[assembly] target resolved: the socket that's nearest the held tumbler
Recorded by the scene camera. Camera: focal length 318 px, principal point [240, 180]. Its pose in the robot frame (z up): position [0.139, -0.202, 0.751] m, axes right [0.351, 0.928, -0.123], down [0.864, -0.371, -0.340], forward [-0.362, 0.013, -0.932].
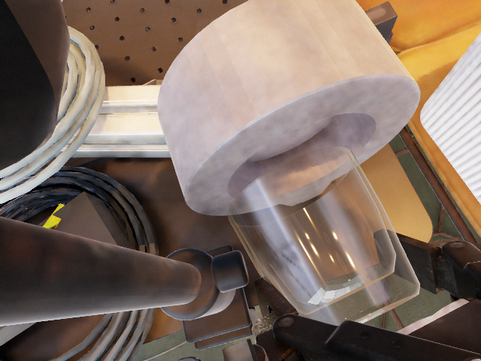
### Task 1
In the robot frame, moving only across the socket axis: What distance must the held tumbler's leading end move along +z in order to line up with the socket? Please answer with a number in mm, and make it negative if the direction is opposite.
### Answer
22.1
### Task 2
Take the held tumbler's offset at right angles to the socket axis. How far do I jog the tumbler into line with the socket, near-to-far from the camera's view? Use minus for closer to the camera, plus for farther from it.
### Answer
-20.5 mm
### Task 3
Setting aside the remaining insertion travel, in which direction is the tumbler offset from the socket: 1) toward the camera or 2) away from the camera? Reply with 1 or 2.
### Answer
2
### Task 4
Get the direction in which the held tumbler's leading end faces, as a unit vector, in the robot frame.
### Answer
[-0.99, -0.06, -0.10]
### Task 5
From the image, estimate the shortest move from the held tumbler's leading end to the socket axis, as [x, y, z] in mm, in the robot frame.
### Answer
[0.0, 6.8, 22.1]
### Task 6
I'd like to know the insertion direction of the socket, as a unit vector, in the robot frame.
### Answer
[-1.00, 0.00, 0.00]
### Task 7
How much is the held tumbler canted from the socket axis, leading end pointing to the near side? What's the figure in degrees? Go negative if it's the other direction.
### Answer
-5
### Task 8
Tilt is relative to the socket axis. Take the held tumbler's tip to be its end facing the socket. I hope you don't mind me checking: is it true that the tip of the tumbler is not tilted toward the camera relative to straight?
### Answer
Yes
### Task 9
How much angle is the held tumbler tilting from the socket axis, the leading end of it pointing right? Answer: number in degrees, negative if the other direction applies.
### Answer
-4
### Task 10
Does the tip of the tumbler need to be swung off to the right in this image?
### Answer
Yes.
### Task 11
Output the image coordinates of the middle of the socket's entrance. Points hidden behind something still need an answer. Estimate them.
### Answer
[300, 163]
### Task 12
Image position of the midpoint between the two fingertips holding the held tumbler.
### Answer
[319, 267]
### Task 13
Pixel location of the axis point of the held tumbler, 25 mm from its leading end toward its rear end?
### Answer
[313, 231]
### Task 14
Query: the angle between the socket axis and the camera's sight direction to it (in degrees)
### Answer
71
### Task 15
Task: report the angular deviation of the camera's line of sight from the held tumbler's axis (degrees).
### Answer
69
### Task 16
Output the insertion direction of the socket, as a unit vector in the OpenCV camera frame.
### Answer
[-0.35, -0.86, 0.36]
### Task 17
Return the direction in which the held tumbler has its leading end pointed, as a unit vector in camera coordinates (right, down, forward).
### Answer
[-0.39, -0.80, 0.45]
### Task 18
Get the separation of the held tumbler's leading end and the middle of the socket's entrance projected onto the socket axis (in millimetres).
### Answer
5.5
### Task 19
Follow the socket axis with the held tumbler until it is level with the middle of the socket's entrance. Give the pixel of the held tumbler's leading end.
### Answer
[287, 183]
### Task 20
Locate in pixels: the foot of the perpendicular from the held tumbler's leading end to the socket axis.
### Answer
[305, 173]
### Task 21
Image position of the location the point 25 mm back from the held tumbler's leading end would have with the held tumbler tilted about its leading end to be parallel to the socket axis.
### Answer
[311, 233]
